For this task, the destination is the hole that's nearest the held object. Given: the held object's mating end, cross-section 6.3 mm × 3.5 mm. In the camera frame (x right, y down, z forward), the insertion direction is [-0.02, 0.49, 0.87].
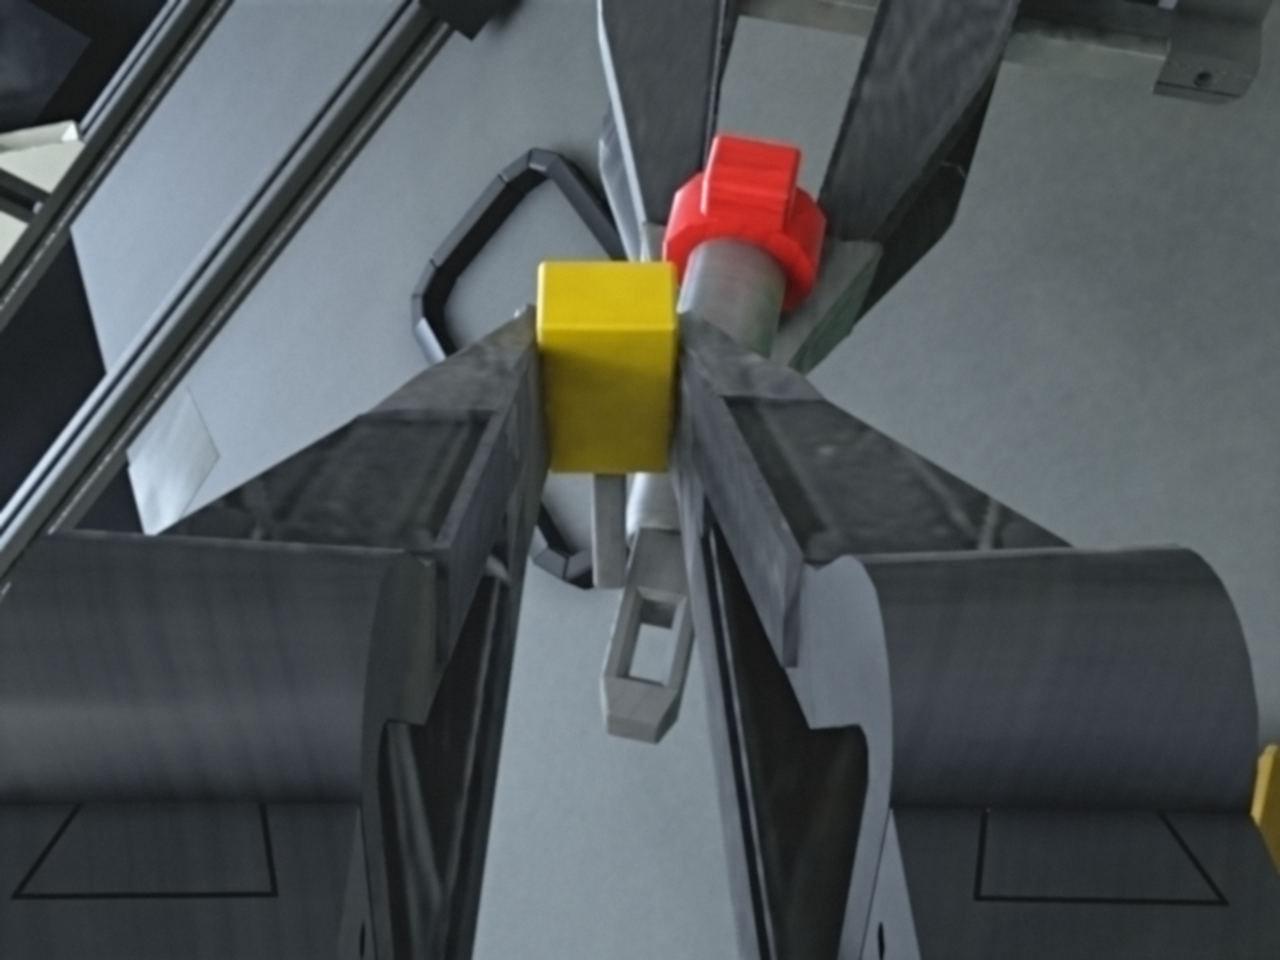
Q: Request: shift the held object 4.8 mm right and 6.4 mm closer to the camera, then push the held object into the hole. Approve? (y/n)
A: No. Swing the held object's rear end 5° closer to the camera, pivoting on its leading end. Turn it 13° clockwise, as seen from its rear end. Then make that move, and slide it straight in.
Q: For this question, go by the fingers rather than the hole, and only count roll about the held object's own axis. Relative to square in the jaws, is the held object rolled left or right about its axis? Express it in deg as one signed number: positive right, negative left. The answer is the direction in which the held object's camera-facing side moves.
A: 0
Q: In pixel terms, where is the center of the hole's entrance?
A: (651, 636)
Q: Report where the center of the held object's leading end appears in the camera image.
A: (610, 575)
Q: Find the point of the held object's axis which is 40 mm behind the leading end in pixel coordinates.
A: (608, 350)
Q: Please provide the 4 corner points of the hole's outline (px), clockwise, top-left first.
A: (640, 591), (680, 599), (662, 681), (621, 673)
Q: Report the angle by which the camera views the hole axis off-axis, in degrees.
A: 24°
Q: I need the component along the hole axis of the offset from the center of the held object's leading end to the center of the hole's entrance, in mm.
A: 1.6 mm
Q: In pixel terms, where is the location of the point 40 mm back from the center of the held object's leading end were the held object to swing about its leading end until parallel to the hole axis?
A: (610, 380)
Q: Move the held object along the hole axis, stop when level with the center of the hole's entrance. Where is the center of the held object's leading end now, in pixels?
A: (610, 582)
